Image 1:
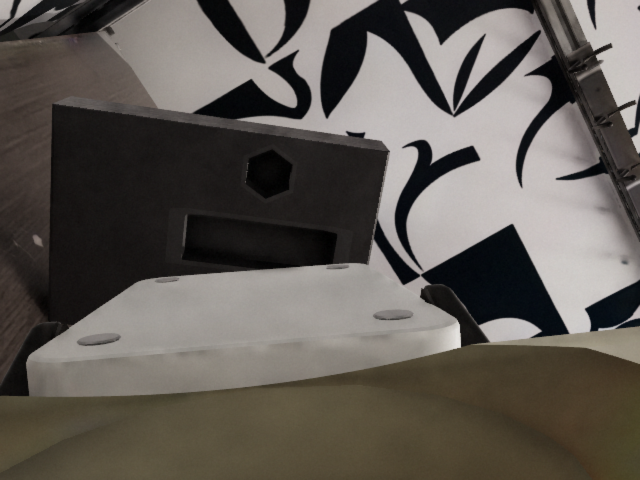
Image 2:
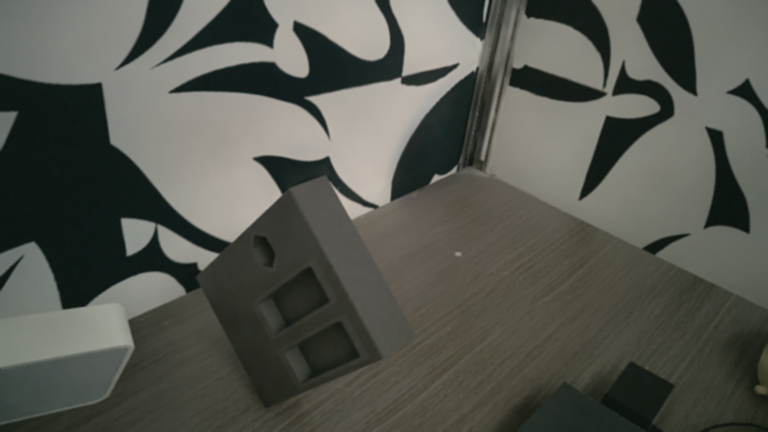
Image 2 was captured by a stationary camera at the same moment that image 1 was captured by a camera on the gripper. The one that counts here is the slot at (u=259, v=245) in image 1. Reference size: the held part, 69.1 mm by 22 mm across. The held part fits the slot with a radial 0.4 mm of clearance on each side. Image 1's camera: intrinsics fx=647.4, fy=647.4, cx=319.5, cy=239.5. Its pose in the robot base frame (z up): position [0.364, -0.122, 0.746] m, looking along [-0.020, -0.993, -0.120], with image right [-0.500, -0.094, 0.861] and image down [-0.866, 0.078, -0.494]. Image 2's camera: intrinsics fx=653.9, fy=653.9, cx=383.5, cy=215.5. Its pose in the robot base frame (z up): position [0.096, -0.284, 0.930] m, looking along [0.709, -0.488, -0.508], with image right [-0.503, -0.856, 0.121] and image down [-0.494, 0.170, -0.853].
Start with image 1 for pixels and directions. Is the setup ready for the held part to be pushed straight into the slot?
No. Swing the held part's rear end 16 deg away from the viewer, pivoting on its leading end. Roll it 11 deg clockwise, as seen from its rear end. Shift the held part 0.7 mm to the left and 16.9 mm away from the viewer. Then slide it straight in.
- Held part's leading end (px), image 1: (256, 304)
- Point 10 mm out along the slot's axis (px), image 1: (258, 253)
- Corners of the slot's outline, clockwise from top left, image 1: (185, 212), (337, 232), (330, 277), (181, 259)
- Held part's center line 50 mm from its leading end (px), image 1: (255, 339)
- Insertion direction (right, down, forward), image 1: [-0.06, -0.33, 0.94]
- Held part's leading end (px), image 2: (116, 353)
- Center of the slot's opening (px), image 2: (291, 302)
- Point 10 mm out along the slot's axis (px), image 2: (277, 309)
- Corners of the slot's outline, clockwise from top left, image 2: (257, 302), (310, 264), (330, 301), (274, 334)
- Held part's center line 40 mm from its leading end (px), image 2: (24, 370)
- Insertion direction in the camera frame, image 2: [0.67, -0.31, 0.68]
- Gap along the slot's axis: 100.0 mm
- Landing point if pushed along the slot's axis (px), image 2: (277, 276)
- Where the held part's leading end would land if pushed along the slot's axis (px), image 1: (264, 211)
